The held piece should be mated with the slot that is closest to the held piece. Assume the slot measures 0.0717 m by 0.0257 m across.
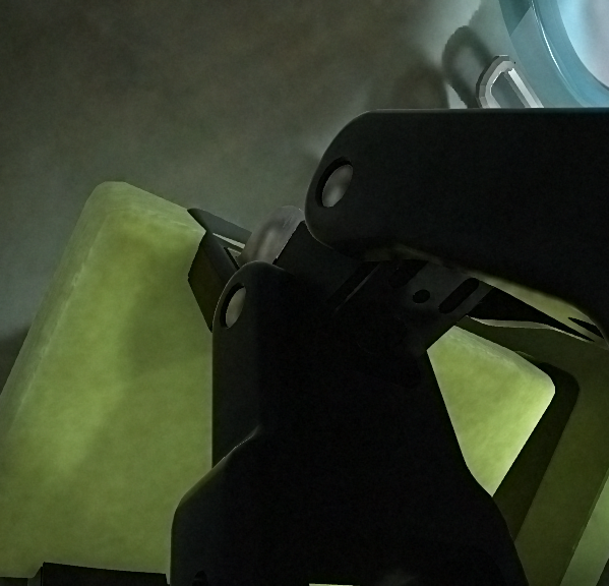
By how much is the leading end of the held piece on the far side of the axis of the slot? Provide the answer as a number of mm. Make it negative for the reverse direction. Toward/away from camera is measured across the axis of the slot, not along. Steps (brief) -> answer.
Leading end at (474, 472), slot at (491, 481)
Gap along the axis ≈ 4.7 mm
Pushed straight in, it lands at (484, 473)
Its miss has a component of 7.9 px away from the camera
Scale that way ≈ 3.07 px/mm
Offset = 7.9 / 3.07 = 2.6 mm
Answer: 2.6

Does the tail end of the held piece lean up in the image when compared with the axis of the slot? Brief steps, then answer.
Leading end at (474, 472)
50 mm back along its center line: (328, 438)
If it were straight, that would be at (335, 453)
The difference has a component of 13.8 px up in the image
At about 4.67 px/mm, that's 13.8 / 4.67 = 3.0 mm
Its tail end leans asin(3.0 / 50) = 3° that way, so its leading end points down in the image
Answer: yes

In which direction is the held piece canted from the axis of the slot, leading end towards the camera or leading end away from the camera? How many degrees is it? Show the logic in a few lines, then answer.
If it were straight, the held piece would be seen about 36° from end-on
It's seen about 40° from end-on
Its tail end leans 40 - 36 = 4° away from the camera, so its leading end points towards the camera
Answer: towards, 4 degrees

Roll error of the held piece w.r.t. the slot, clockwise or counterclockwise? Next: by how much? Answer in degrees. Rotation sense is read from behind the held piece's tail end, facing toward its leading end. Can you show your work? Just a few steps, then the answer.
Across its leading end, its midline runs from (415, 568) to (535, 369)
Matched to the slot, that would run from (425, 580) to (523, 362)
So it's rolled about 8° clockwise
Answer: clockwise, 8 degrees

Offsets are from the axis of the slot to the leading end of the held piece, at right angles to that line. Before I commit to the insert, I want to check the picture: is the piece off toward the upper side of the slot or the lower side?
It's off toward the upper side in the picture.

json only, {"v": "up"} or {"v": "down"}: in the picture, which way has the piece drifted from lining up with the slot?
{"v": "up"}
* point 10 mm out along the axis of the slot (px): (469, 478)
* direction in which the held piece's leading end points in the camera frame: [0.78, 0.32, 0.54]
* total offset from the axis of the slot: 3.1 mm
